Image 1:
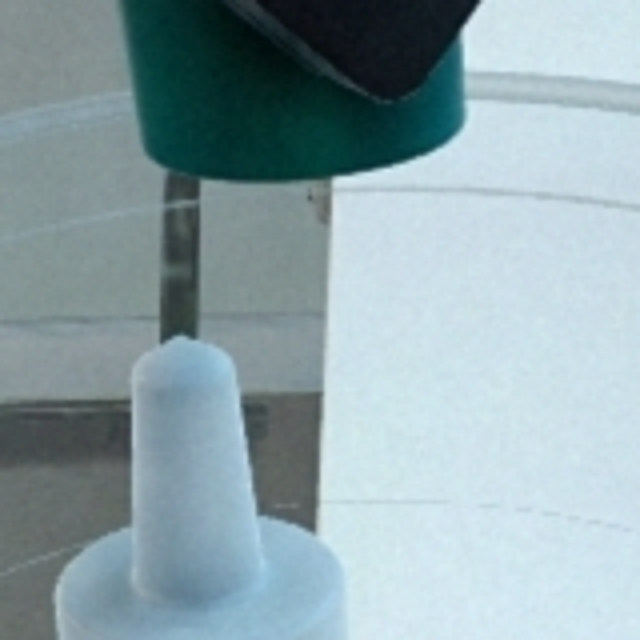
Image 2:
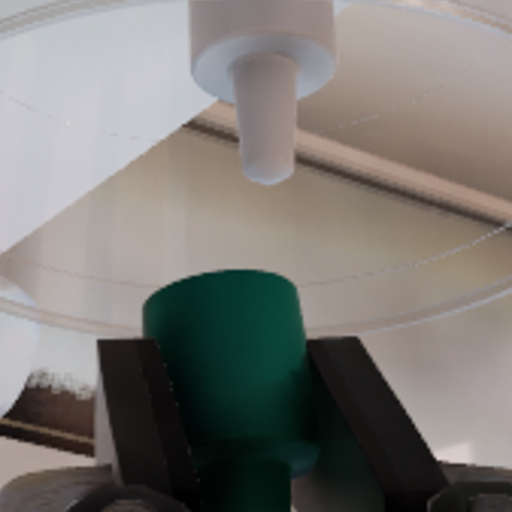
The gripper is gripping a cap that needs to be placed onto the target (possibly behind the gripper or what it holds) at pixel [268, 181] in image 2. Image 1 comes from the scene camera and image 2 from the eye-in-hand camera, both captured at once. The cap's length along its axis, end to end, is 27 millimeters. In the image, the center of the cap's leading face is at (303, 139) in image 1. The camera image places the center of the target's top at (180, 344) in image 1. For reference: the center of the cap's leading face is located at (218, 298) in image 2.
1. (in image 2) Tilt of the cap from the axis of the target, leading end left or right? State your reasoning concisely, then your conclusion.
Leading end at (218, 298)
20 mm back along its center line: (236, 462)
If it were straight, that would be at (222, 464)
The difference has a component of 14.0 px right
At about 9.17 px/mm, that's 14.0 / 9.17 = 1.5 mm
Its rear end leans asin(1.5 / 20) = 4° that way, so its leading end points left
So: Left
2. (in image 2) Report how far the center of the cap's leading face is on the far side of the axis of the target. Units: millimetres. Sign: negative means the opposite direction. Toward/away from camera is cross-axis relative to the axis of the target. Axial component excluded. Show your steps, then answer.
Image 2: leading end at (218, 298), target at (268, 181)
Image 1: leading end at (303, 139), target at (180, 344)
Let g be the gap along the axis, d the offset away from image 2's camera, and s the offset to the right in image 2
s ≈ -6.4 mm
In image 2 it looks 13.5 mm out along the axis: 0.89 g + 0.46 d + 0.01 s = 13.5
In image 1 it looks 7.6 mm across the axis (right is positive): 0.85 d - 0.53 s = 7.6
Solving: g = 12.7 mm, d = 5.0 mm
So: 5.0
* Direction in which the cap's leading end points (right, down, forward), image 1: [0.11, 0.84, 0.53]
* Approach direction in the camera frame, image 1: [0.05, 0.82, 0.58]
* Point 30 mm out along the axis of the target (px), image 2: (280, 426)
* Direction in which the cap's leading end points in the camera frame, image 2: [0.00, -0.86, 0.52]
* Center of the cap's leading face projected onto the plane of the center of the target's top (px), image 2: (215, 201)
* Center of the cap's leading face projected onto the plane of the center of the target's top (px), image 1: (314, 354)
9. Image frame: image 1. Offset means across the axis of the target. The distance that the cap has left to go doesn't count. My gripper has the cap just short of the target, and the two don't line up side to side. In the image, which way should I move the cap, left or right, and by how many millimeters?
Left, 7.6 mm
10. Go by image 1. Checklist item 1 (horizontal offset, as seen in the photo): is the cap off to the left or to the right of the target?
Right
